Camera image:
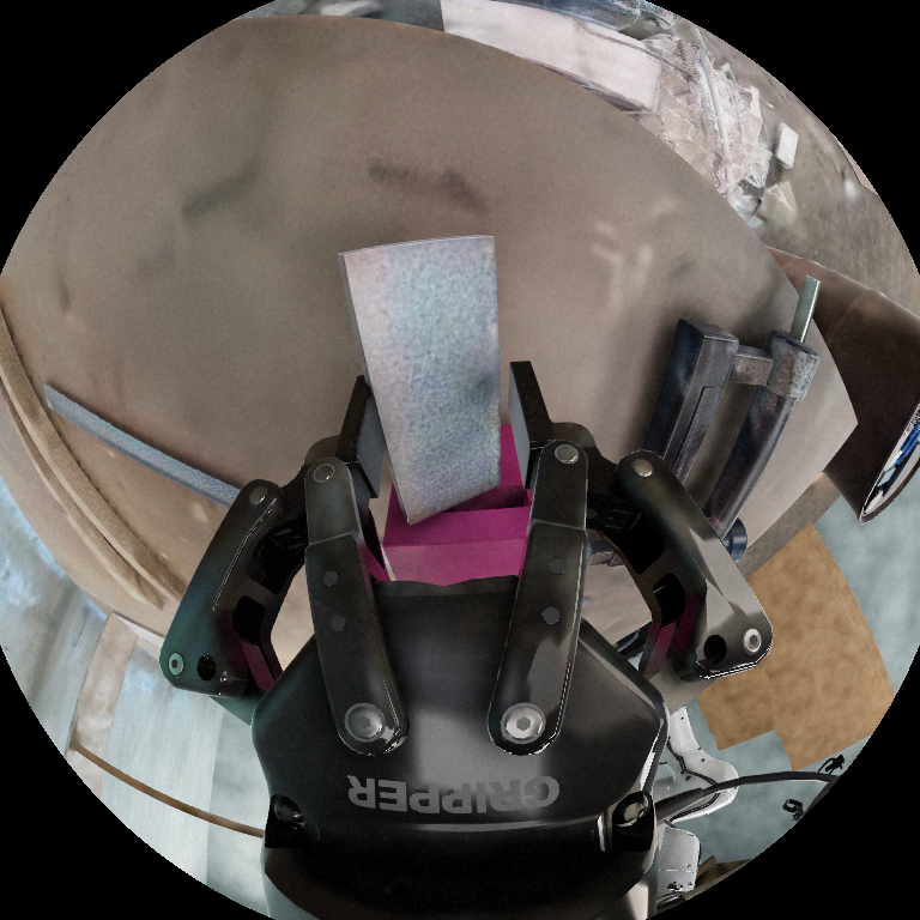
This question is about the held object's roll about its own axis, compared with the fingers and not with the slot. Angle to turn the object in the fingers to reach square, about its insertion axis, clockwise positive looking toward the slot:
+27°

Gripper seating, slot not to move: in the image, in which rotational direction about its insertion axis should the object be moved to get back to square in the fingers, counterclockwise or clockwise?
Clockwise

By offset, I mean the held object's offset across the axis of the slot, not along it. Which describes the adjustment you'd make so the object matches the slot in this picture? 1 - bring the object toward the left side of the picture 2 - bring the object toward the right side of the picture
2

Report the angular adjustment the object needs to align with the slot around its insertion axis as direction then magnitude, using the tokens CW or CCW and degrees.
CW 27
